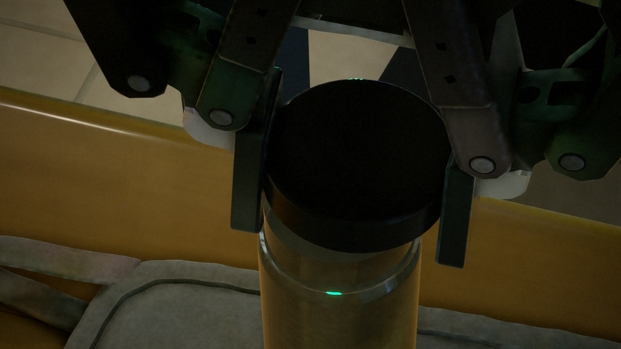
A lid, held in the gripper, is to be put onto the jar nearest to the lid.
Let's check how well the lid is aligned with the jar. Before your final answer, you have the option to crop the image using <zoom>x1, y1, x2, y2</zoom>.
<zoom>240, 40, 540, 340</zoom>
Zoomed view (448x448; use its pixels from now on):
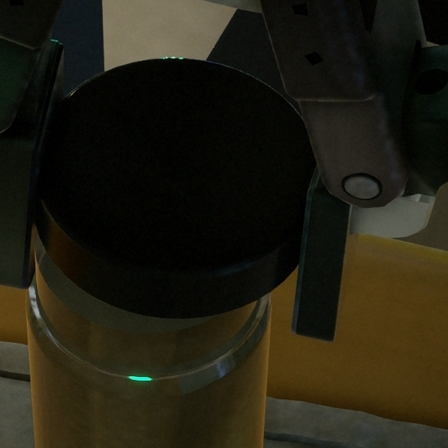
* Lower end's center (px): (174, 206)
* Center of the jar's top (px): (148, 240)
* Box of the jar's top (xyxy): [35, 154, 262, 332]
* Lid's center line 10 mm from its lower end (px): (177, 164)
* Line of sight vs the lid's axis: 39°
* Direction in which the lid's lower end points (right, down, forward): [-0.01, 0.63, 0.78]
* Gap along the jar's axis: 8 mm
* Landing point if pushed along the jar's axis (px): (174, 238)
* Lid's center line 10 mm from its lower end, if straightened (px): (175, 164)

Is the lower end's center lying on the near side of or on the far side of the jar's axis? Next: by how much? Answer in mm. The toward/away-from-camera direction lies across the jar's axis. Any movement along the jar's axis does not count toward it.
1 mm to the far side

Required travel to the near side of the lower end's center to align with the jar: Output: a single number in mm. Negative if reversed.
1

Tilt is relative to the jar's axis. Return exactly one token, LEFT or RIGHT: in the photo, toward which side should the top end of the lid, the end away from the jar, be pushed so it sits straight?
LEFT
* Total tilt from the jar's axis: 2°
